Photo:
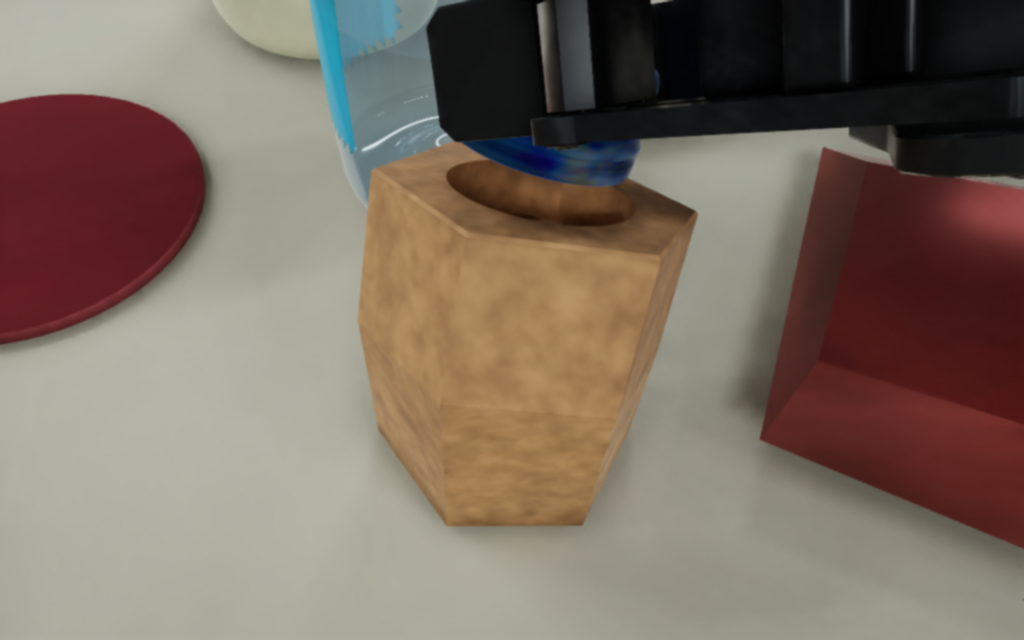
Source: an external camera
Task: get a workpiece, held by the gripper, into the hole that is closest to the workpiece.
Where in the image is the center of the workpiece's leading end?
[538, 147]
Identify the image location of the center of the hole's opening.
[541, 190]
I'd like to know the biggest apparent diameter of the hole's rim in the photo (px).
193
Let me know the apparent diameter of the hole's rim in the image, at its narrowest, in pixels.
56
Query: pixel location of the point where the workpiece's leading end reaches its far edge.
[544, 123]
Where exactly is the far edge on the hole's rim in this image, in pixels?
[545, 165]
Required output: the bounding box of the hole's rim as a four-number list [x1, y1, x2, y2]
[446, 160, 635, 226]
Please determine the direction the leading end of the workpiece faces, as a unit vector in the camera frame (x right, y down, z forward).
[-0.26, 0.84, 0.48]
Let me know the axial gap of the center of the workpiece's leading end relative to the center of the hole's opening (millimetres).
6.9
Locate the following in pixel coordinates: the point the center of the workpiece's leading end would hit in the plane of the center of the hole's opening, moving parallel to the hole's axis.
[531, 187]
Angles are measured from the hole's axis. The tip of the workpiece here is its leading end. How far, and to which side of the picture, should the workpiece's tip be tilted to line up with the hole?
6° to the right
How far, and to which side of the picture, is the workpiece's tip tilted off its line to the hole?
6° to the left
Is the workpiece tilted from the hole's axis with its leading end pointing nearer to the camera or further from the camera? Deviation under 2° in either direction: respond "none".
further
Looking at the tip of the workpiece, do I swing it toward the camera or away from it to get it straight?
Toward
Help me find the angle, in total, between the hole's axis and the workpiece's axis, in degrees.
6
